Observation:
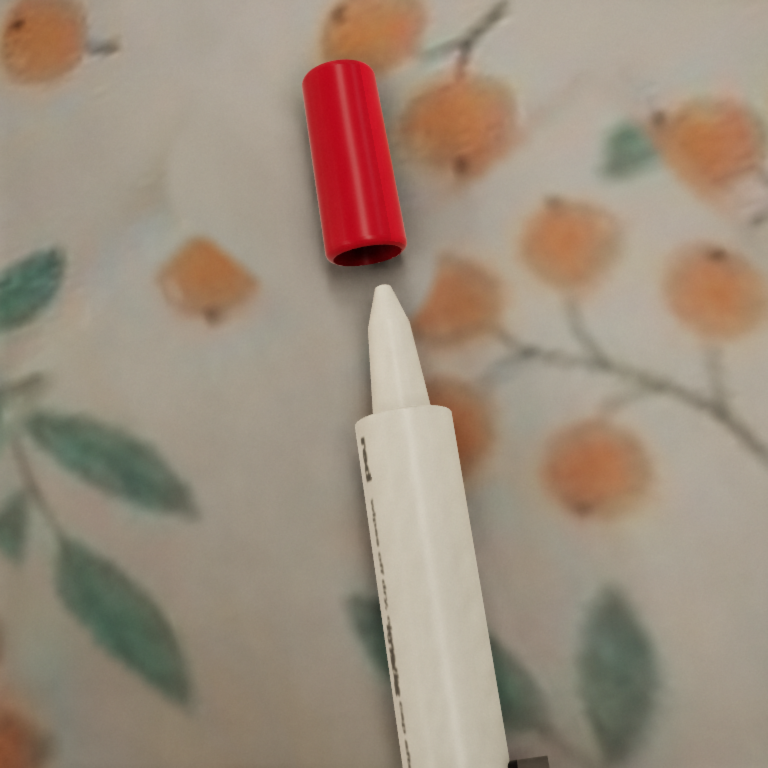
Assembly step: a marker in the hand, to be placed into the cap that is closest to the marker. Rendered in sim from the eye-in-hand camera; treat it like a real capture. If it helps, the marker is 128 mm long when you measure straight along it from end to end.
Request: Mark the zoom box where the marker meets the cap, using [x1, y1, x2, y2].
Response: [230, 180, 530, 480]
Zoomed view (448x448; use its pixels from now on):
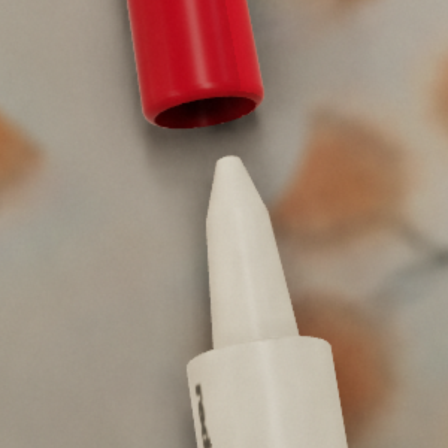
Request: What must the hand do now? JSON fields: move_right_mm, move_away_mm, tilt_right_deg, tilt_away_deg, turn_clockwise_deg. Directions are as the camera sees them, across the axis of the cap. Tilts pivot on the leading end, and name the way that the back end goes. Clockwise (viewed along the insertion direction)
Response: {"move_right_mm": -2.0, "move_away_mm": 4.2, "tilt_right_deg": 1, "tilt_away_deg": 8, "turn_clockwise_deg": 0}
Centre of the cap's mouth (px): [205, 112]
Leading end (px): [228, 159]
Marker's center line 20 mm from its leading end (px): [251, 308]
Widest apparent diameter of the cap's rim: 104 px
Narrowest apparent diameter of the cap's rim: 28 px
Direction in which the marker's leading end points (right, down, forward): [-0.14, -0.95, 0.26]
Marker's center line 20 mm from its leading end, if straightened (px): [254, 312]
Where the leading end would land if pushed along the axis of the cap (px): [218, 101]
